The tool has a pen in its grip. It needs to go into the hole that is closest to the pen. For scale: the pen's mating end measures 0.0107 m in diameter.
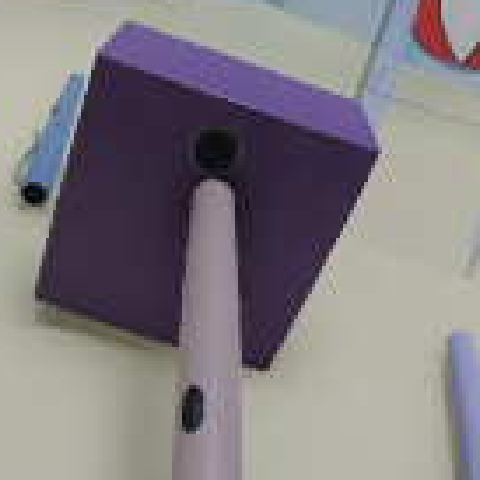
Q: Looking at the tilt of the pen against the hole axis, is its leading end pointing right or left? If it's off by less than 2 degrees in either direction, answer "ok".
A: left
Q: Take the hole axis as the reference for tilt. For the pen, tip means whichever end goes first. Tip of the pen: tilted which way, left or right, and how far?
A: 4° to the left
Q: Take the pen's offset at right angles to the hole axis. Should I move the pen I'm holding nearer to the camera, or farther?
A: I should move it nearer.
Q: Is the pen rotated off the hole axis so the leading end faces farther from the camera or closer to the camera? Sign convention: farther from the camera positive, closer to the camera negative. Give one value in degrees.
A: -12
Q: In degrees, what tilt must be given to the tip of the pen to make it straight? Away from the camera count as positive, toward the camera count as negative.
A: +12°
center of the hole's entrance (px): (215, 151)
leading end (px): (213, 191)
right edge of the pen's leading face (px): (232, 193)
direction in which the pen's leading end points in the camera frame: [0.00, -0.53, 0.85]
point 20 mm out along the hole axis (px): (209, 189)
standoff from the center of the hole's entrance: 3.1 mm
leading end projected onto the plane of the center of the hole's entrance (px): (214, 185)
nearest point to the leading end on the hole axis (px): (214, 156)
